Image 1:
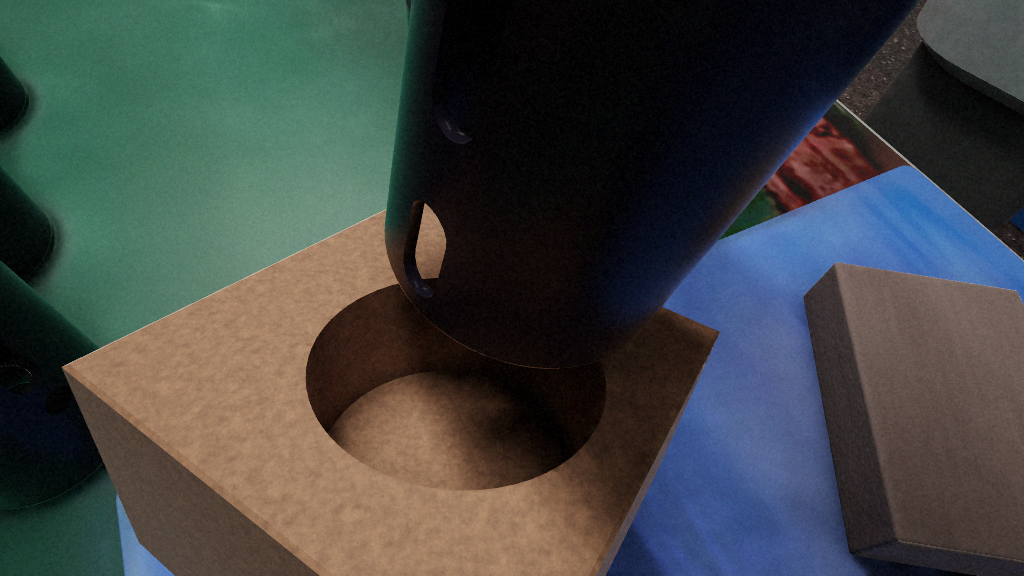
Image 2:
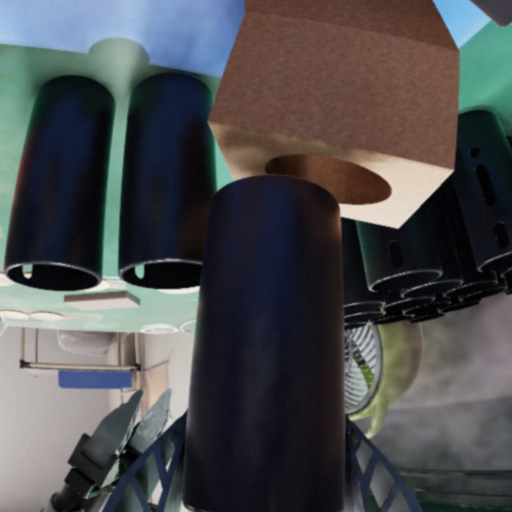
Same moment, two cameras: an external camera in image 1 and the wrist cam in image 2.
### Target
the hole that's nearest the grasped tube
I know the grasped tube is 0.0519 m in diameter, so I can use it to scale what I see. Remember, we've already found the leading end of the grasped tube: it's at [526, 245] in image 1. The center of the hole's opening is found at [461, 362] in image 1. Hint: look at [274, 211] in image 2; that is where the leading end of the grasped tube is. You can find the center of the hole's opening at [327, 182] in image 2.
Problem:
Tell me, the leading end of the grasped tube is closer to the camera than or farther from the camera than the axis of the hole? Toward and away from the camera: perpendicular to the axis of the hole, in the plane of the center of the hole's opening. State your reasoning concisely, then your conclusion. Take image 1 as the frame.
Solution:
Image 1: leading end at [526, 245], hole at [461, 362]
Image 2: leading end at [274, 211], hole at [327, 182]
Let g be the gap along the axis, d the offset away from image 1's camera, and s the offset to the right in image 1
s ≈ 8.6 mm
In image 1 it looks 22.6 mm out along the axis: 0.73 g + 0.68 d - 0.04 s = 22.6
In image 2 it looks -18.3 mm across the axis (right is positive): -0.88 d - 0.48 s = -18.3
Solving: g = 16.4 mm, d = 16.1 mm
So: Farther

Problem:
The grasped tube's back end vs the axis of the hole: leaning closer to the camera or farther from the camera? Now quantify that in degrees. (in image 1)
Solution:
17° closer

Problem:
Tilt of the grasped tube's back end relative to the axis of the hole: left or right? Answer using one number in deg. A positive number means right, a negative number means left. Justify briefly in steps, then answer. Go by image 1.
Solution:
Leading end at [526, 245]
30 mm back along its center line: [583, 115]
If it were straight, that would be at [555, 82]
The difference has a component of 29.4 px right
At about 6.63 px/mm, that's 29.4 / 6.63 = 4.4 mm
Its back end leans asin(4.4 / 30) = 8° that way, so its leading end points left
So: 8

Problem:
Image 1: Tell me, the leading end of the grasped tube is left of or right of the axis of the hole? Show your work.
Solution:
Leading end at [526, 245], hole at [461, 362]
Gap along the axis ≈ 16.4 mm
Pushed straight in, it lands at [514, 314]
Its miss has a component of 45.2 px right
Scale that way ≈ 5.23 px/mm
Offset = 45.2 / 5.23 = 8.6 mm
So: Right
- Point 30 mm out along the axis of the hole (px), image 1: [478, 214]
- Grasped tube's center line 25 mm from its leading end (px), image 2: [272, 269]
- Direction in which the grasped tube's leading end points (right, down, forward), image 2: [0.03, -0.87, 0.49]
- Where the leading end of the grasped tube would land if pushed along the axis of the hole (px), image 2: [283, 173]
